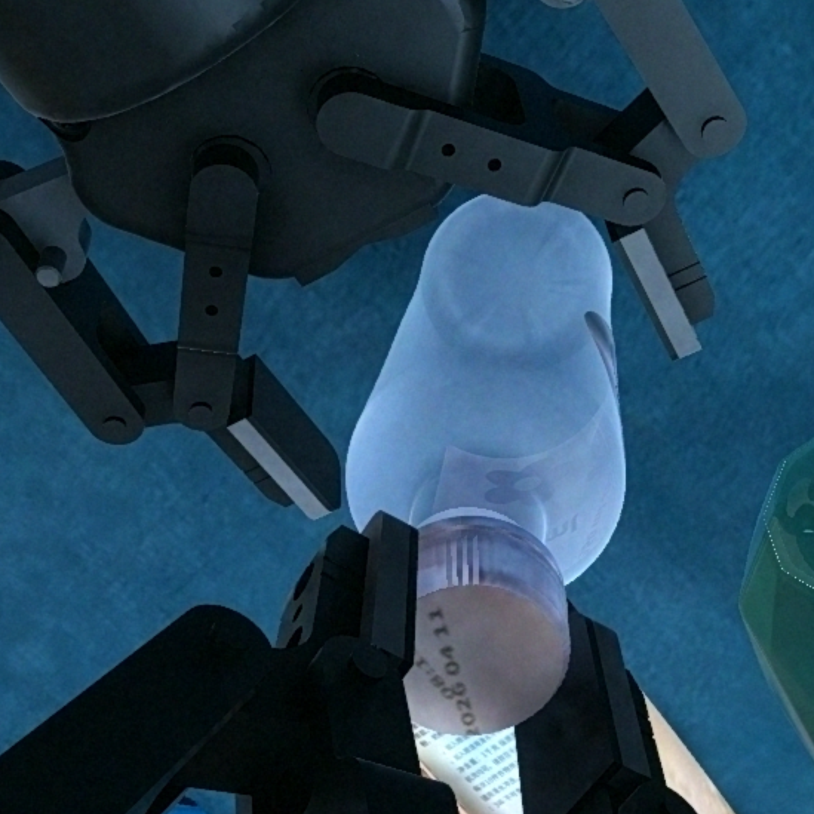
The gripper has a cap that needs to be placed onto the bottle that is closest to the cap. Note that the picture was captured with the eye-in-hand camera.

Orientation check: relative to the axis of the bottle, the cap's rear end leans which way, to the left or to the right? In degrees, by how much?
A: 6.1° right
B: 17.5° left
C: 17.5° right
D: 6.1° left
A

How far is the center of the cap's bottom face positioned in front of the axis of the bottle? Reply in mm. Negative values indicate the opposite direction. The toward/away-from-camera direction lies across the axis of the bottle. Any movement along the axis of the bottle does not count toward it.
-2.0

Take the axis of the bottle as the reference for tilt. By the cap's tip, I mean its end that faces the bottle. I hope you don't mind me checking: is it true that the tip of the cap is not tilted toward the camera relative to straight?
No

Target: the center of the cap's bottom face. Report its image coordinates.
(468, 598)

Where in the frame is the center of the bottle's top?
(470, 571)

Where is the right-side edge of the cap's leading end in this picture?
(563, 603)

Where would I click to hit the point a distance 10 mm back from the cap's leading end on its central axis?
(470, 633)

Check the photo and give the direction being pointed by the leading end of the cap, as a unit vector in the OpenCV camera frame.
[-0.02, -0.46, 0.89]

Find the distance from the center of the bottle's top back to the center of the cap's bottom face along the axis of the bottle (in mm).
5.8

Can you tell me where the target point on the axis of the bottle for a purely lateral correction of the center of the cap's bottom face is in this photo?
(468, 588)

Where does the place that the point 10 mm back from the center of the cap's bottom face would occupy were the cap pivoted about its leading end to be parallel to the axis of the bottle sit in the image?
(464, 631)

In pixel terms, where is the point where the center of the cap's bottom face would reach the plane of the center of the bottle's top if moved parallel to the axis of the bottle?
(469, 580)
